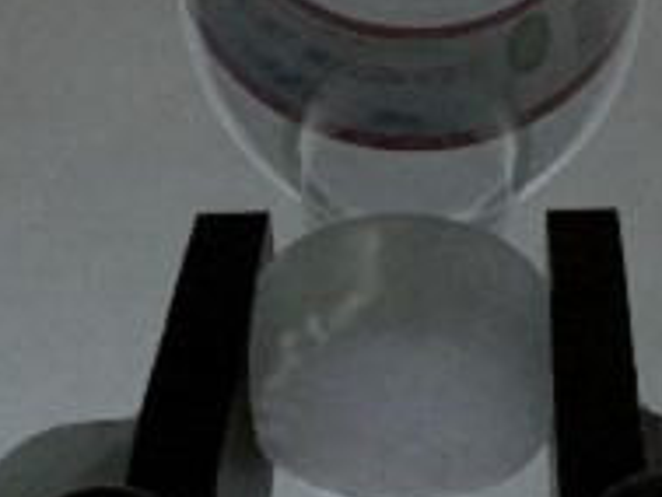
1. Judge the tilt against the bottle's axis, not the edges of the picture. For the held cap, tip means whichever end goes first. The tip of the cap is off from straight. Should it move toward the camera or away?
away

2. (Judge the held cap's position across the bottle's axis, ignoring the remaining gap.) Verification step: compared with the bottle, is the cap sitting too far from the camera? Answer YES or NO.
NO
